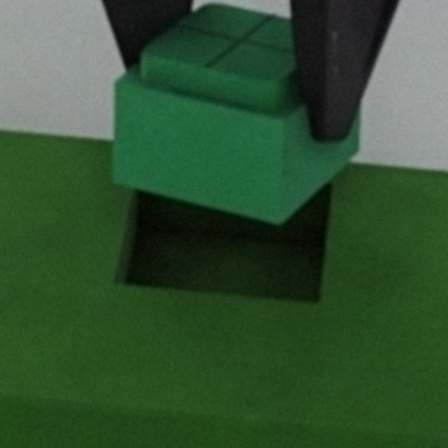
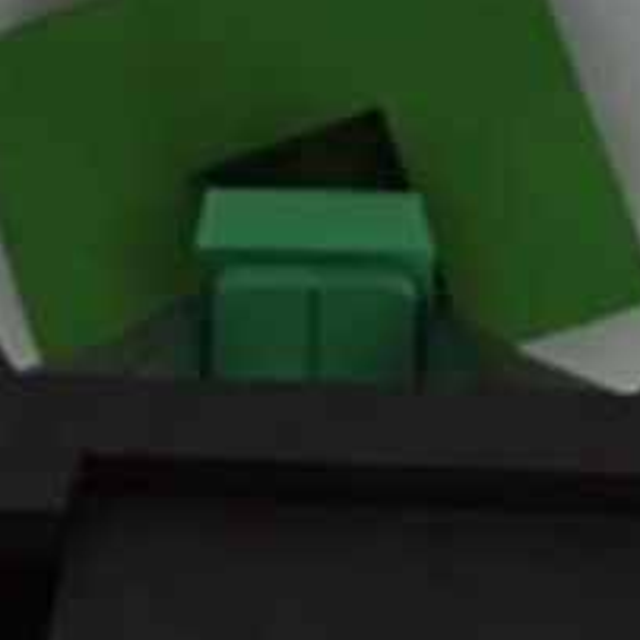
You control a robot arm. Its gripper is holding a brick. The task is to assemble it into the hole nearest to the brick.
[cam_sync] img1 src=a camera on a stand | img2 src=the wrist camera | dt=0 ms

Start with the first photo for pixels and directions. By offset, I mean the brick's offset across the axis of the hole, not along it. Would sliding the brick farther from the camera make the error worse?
Yes
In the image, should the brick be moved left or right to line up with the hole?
Left
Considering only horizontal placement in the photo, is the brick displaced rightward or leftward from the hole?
It's displaced rightward.
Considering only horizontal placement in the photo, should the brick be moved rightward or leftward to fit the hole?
It should be moved leftward.
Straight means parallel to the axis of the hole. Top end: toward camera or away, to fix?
toward
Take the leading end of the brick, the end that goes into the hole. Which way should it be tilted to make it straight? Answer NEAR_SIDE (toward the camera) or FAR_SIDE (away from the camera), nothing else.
FAR_SIDE
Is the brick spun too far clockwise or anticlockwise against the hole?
clockwise
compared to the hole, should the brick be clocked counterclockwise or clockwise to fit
counterclockwise
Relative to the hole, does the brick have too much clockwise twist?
Yes.
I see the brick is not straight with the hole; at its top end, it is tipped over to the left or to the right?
It is tipped to the left.
